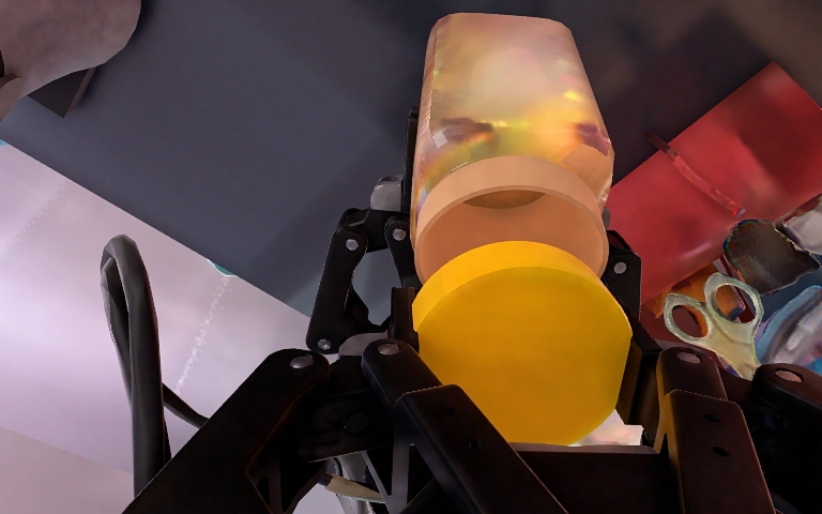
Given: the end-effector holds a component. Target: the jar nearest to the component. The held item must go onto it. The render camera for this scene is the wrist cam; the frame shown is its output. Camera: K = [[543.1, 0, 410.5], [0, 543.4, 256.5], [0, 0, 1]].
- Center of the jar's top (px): [509, 262]
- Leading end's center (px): [509, 338]
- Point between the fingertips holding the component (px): [498, 315]
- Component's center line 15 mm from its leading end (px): [519, 369]
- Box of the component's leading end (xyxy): [404, 240, 614, 422]
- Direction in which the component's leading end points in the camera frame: [-0.01, -0.39, 0.92]
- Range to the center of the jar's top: 15.6 cm
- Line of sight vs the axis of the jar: 44 degrees
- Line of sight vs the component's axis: 33 degrees
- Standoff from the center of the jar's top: 15 mm
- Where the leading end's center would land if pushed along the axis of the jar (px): [506, 297]

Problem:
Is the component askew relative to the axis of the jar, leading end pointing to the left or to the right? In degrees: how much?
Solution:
Left, 8 degrees

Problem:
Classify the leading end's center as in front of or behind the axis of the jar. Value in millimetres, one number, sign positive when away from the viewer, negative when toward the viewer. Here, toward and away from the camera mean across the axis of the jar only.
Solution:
15

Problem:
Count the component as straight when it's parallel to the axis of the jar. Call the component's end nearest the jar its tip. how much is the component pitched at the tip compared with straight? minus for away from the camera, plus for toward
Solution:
-20°

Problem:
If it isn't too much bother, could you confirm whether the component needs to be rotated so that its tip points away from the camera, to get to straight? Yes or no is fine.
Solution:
No
